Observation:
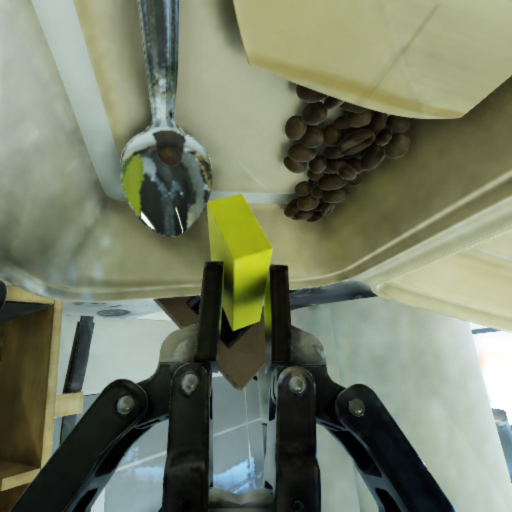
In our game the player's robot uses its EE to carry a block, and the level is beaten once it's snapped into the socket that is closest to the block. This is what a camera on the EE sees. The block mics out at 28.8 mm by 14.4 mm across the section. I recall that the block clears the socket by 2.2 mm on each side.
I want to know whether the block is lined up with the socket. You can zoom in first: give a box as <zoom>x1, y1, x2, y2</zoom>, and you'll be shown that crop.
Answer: <zoom>140, 210, 340, 410</zoom>
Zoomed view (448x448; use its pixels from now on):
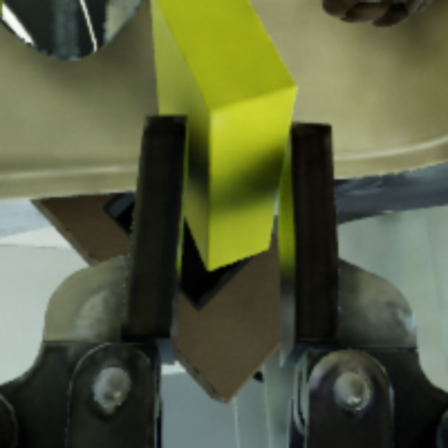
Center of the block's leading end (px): [214, 205]
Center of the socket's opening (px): [179, 231]
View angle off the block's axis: 27.9 deg
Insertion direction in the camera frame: [-0.19, 0.32, 0.93]
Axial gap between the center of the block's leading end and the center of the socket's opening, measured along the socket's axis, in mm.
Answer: Hard to tell when looking along the axis: probably 20 to 41 mm. A look from the side would help.
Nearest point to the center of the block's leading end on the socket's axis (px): [191, 211]
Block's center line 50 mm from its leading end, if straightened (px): [256, 146]
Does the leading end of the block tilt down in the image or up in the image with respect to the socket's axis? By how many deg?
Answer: Down, 16.9 deg
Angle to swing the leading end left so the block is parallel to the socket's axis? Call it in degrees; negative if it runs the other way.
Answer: 6.7
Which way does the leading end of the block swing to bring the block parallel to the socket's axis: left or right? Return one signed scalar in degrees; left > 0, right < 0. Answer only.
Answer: 6.7
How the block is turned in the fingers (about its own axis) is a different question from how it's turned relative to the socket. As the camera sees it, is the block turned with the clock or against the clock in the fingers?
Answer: against
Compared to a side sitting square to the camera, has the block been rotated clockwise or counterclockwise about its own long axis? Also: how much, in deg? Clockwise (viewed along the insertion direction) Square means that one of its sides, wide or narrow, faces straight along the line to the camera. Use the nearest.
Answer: Counterclockwise, 23.2 deg
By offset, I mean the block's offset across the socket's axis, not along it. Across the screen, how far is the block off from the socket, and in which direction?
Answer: 5.1 mm to the right
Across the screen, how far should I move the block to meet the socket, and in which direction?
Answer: 5.1 mm to the left
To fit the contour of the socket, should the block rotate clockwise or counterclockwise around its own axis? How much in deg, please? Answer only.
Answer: Counterclockwise, 24.1 deg
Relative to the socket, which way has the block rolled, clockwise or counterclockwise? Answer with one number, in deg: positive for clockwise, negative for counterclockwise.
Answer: 24.1
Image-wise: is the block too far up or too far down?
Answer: Too far up
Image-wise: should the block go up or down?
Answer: Down
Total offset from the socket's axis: 5.3 mm
